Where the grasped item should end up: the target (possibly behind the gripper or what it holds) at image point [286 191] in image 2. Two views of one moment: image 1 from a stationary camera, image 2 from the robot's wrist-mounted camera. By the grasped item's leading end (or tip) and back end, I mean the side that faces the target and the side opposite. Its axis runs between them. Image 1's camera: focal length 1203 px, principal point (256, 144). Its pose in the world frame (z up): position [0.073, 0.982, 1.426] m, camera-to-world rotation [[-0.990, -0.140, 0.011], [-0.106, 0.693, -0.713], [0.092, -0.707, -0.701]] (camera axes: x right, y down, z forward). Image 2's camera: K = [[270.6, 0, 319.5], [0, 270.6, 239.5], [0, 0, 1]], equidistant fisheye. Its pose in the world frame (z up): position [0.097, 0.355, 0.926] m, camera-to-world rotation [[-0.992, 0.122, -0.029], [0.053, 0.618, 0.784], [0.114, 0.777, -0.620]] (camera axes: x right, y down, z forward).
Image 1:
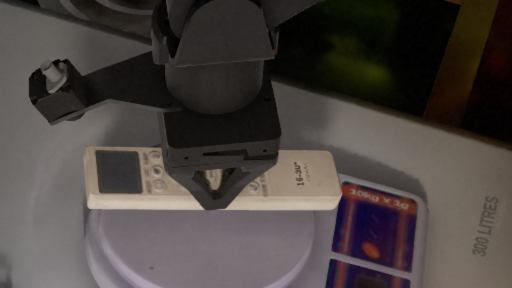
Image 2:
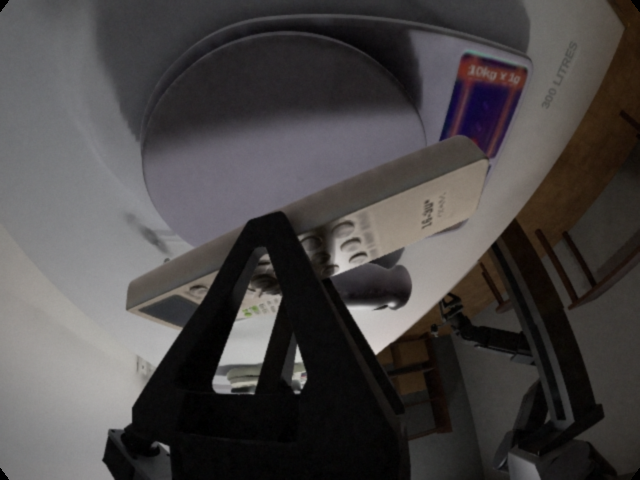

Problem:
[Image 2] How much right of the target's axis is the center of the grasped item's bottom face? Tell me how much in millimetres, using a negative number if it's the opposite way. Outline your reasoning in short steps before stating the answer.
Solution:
Leading end at (289, 232), target at (286, 191)
Gap along the axis ≈ 25.3 mm
Pushed straight on, it lands at (287, 193)
Its miss has a component of 1.0 px right
Scale that way ≈ 2.03 px/mm
Offset = 1.0 / 2.03 = 0.5 mm
=> 0.5

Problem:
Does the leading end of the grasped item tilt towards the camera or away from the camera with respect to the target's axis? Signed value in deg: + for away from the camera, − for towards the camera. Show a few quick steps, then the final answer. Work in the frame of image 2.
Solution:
If it were straight, the grasped item would be seen about 50° from end-on
It's seen about 53° from end-on
Its back end leans 53 - 50 = 3° away from the camera, so its leading end points towards the camera
=> -3

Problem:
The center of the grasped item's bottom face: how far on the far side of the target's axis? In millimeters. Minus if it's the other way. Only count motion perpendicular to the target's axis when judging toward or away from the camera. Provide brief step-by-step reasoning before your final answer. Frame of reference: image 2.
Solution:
Image 2: leading end at (289, 232), target at (286, 191)
Image 1: leading end at (211, 188), target at (208, 212)
Let g be the gap along the axis, d the offset away from image 2's camera, and s the offset to the right in image 2
s ≈ 0.5 mm
In image 2 it looks 17.7 mm out along the axis: 0.65 g + 0.76 d = 17.7
In image 1 it looks 15.7 mm out along the axis: 0.67 g - 0.73 d - 0.13 s = 15.7
Solving: g = 25.3 mm, d = 1.6 mm
=> 1.6

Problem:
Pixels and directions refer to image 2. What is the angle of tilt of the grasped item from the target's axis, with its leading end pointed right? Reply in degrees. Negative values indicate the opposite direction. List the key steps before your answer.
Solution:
Leading end at (289, 232)
10 mm back along its center line: (293, 251)
If it were straight, that would be at (290, 251)
The difference has a component of 3.7 px right
At about 2.45 px/mm, that's 3.7 / 2.45 = 1.5 mm
Its back end leans asin(1.5 / 10) = 9° that way, so its leading end points left
=> -9
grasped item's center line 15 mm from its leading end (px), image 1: (215, 174)
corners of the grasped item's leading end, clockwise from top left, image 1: (84, 163), (323, 167), (334, 211), (88, 210)
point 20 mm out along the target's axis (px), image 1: (210, 191)
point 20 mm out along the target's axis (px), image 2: (287, 221)
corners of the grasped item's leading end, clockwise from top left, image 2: (130, 278), (461, 130), (455, 188), (179, 302)
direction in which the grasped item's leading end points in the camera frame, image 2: [-0.26, -0.80, 0.55]
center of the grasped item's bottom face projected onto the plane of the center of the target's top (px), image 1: (208, 214)
